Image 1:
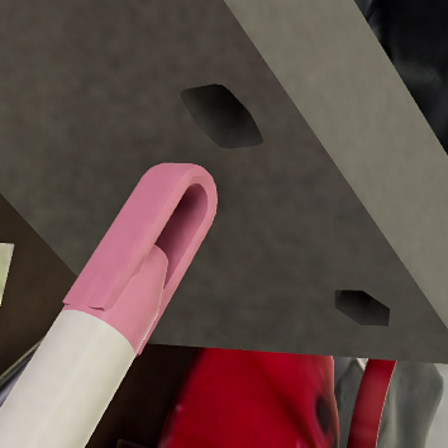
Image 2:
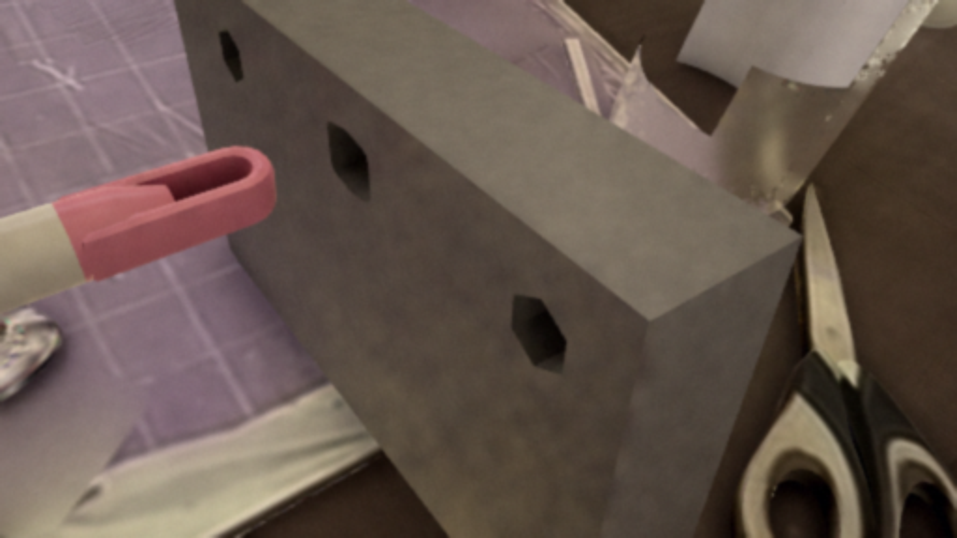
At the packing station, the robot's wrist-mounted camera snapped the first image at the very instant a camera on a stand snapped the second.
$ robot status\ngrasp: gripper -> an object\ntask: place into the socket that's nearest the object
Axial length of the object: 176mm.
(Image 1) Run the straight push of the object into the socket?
Not yet. Shift the object 2 mm away from the camera. Then push it straight in.
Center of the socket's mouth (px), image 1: (221, 117)
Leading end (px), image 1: (193, 173)
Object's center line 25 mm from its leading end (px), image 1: (122, 293)
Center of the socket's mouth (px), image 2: (348, 162)
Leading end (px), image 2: (271, 175)
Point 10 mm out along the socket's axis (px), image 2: (297, 179)
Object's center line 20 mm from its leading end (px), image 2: (154, 214)
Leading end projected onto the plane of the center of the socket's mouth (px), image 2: (346, 150)
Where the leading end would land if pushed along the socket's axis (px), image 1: (228, 113)
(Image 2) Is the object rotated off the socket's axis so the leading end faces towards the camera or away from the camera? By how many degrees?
0.2° away
